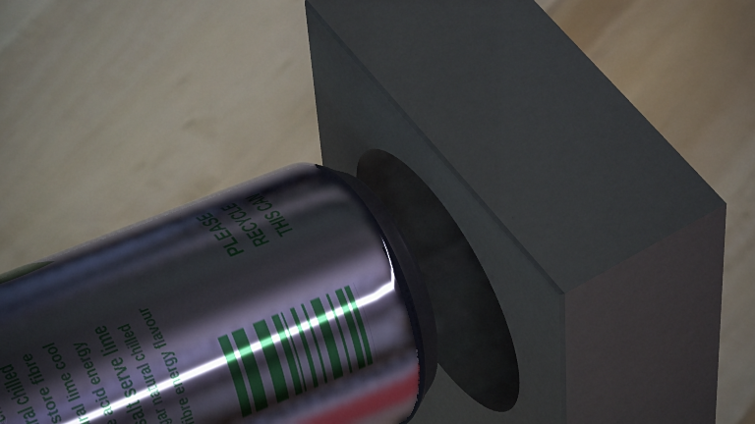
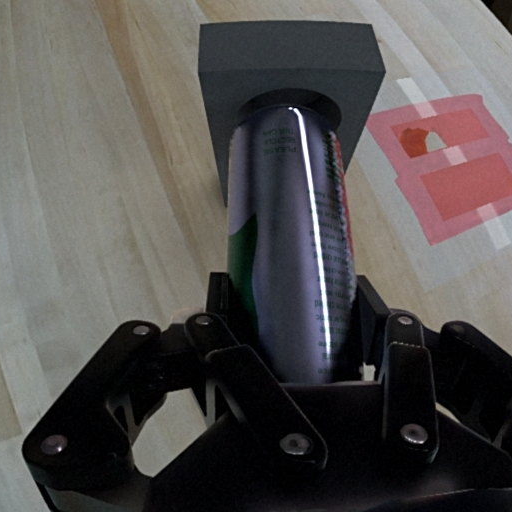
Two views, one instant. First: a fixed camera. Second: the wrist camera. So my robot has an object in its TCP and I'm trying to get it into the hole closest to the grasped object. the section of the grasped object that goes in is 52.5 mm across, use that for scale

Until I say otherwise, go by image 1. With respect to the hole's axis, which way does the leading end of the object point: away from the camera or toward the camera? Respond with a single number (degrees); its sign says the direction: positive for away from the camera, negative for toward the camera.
+6
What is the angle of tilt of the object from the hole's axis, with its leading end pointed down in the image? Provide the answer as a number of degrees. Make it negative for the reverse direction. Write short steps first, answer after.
Leading end at (376, 283)
50 mm back along its center line: (134, 380)
If it were straight, that would be at (141, 411)
The difference has a component of 30.2 px up in the image
At about 5.62 px/mm, that's 30.2 / 5.62 = 5.4 mm
Its back end leans asin(5.4 / 50) = 6° that way, so its leading end points down in the image
Answer: +6
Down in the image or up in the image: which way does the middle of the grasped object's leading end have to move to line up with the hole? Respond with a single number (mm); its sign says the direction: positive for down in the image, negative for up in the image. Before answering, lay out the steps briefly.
Leading end at (376, 283), hole at (435, 281)
Gap along the axis ≈ 10.5 mm
Pushed straight in, it lands at (424, 257)
Its miss has a component of 26.1 px up in the image
Scale that way ≈ 5.41 px/mm
Offset = 26.1 / 5.41 = 4.8 mm
Answer: +4.8
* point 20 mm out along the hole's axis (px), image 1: (344, 331)
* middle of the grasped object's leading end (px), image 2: (283, 134)
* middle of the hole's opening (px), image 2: (288, 121)
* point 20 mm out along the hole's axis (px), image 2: (291, 154)
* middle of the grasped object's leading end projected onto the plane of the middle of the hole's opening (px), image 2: (282, 117)
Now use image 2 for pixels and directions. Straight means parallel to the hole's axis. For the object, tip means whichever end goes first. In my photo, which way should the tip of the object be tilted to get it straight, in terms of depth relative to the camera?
Toward the camera
